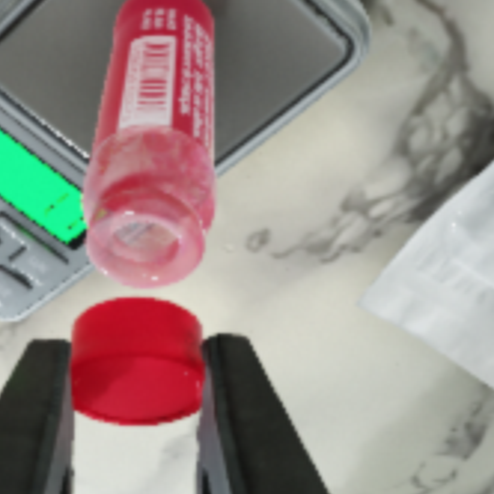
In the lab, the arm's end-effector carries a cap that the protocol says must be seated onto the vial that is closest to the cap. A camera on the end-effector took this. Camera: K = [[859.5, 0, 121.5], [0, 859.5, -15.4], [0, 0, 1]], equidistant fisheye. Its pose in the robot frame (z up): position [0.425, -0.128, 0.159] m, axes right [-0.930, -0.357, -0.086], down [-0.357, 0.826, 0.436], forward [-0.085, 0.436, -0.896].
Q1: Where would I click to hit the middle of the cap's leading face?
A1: (137, 331)

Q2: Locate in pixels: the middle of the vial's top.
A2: (144, 250)

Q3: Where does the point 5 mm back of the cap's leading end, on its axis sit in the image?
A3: (136, 366)

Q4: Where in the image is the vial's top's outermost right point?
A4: (204, 255)

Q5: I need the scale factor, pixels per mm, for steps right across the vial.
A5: 7.7

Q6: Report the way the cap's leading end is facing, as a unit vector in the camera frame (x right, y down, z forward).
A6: [0.02, -0.56, 0.83]

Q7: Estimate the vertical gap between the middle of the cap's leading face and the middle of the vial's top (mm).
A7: 11.4

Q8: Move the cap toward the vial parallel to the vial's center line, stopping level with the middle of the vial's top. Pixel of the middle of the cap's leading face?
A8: (143, 267)

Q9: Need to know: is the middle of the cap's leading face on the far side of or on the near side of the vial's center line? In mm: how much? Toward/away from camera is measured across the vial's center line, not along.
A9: 3.2 mm to the far side

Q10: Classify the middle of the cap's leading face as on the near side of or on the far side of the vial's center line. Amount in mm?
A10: 3.2 mm to the far side

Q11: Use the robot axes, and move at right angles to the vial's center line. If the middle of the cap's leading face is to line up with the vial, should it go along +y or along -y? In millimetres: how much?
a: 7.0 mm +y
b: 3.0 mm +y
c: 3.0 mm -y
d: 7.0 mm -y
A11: c

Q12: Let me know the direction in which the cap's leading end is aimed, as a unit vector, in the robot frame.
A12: [0.11, -0.11, -0.99]

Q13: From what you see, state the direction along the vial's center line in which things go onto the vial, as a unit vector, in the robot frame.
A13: [0.00, 0.00, -1.00]

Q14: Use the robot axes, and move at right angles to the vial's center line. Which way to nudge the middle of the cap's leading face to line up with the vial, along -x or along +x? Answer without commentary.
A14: +x

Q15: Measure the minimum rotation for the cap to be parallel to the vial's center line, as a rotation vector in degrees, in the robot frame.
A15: [6, 6, 0]

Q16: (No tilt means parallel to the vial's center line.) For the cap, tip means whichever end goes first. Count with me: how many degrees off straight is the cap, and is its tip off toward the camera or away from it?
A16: 8 degrees, toward the camera.

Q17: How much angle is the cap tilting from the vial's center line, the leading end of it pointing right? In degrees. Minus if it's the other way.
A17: -4

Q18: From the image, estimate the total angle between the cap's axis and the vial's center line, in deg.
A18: 9

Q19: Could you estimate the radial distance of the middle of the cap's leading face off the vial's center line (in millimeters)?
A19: 3.2
